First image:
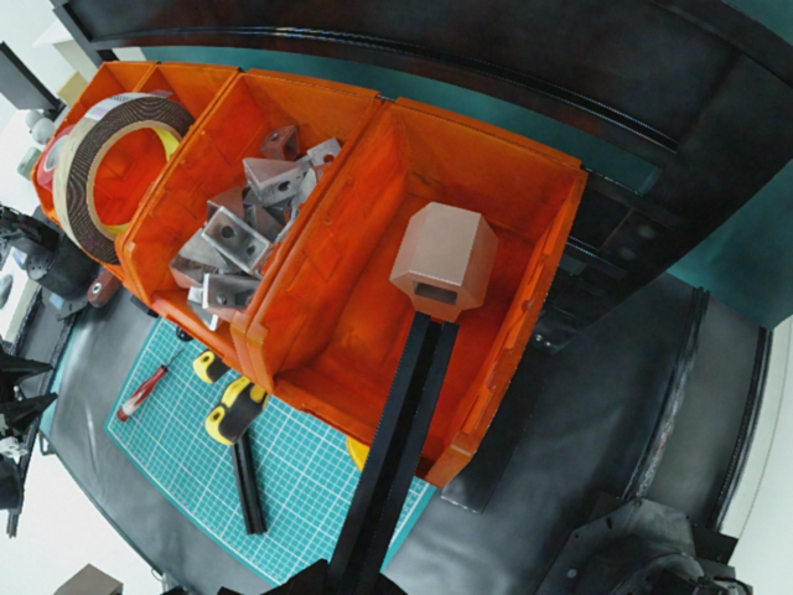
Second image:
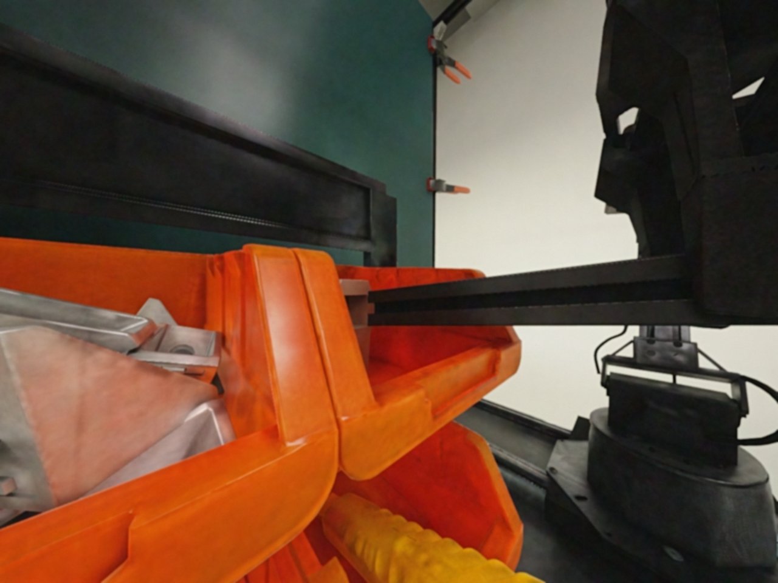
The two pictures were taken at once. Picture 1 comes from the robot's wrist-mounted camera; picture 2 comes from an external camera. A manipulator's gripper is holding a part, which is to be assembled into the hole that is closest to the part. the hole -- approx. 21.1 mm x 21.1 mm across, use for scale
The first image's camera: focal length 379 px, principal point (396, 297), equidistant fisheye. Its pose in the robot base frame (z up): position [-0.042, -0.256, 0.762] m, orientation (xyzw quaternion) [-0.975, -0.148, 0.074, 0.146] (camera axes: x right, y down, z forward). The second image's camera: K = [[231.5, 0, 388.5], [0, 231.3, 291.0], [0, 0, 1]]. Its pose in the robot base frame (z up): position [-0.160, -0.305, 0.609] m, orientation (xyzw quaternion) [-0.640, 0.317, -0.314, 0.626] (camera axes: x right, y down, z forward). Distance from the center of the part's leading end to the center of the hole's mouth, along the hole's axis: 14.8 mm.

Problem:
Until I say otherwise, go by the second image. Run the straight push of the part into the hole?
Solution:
Not yet. Tilt the part's tail end 6° down in the image, pivoting on its leading end. Turn it 7° counterclockwise, as seen from its tail end. Shift the part 2.8 mm down in the image and 4.0 mm toward the camera. Then slide it straight in.
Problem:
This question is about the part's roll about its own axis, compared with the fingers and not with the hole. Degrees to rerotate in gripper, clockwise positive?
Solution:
+9°
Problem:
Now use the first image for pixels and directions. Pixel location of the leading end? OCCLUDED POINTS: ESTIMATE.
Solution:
(434, 324)
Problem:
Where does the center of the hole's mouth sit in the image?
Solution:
(434, 293)
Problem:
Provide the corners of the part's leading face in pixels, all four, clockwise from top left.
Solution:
(415, 310), (460, 324), (451, 337), (411, 324)
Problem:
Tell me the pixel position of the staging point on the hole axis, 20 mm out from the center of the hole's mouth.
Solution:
(422, 333)
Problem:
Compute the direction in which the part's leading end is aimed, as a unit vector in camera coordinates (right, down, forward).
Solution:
[0.31, -0.88, 0.36]
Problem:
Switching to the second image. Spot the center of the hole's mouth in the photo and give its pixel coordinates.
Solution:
(355, 311)
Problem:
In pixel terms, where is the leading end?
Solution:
(378, 309)
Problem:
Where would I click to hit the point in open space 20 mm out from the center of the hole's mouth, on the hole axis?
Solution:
(380, 314)
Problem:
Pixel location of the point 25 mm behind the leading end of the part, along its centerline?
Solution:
(415, 307)
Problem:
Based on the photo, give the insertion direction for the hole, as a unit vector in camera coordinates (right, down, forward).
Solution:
[-0.80, -0.02, 0.60]
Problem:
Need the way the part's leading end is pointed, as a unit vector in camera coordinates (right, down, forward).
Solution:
[-0.80, 0.09, 0.59]
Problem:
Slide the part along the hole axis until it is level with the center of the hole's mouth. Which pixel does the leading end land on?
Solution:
(360, 307)
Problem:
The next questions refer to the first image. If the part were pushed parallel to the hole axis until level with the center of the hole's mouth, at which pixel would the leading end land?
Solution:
(443, 294)
